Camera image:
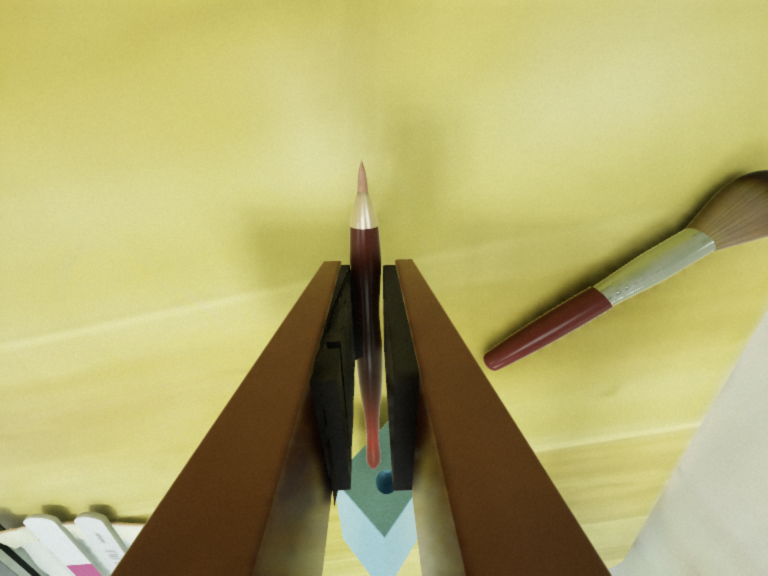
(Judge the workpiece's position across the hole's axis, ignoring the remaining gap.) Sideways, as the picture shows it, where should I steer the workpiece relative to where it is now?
Further right

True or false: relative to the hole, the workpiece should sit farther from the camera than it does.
True

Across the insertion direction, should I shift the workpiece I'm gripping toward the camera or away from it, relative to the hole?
I should shift it away from the camera.
